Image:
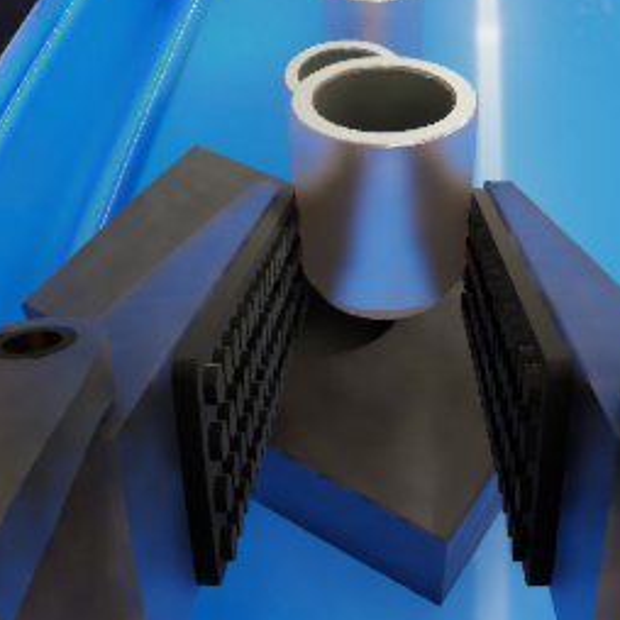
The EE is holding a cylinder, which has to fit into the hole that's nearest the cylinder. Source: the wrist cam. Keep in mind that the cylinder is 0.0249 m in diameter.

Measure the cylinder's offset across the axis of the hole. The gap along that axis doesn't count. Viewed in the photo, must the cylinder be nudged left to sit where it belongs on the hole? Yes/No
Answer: Yes
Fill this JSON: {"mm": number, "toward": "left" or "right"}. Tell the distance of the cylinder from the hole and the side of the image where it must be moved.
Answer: {"mm": 9.5, "toward": "left"}
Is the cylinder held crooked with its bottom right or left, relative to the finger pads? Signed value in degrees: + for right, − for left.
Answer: 0
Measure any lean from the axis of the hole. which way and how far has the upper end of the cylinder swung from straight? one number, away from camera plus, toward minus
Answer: +7°
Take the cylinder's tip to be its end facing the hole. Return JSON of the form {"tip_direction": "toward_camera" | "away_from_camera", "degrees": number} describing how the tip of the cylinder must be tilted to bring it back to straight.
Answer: {"tip_direction": "away_from_camera", "degrees": 7}
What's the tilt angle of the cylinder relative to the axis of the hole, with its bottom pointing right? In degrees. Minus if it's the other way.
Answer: -1
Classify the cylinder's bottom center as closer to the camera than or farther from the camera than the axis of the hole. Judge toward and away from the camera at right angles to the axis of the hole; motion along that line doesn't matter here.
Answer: Closer
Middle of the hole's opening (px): [325, 290]
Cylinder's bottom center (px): [384, 274]
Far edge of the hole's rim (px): [324, 233]
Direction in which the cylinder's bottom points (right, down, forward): [-0.03, 0.64, 0.77]
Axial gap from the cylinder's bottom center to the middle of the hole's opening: 11.7 mm
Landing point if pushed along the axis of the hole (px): [384, 323]
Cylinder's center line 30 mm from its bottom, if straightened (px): [382, 117]
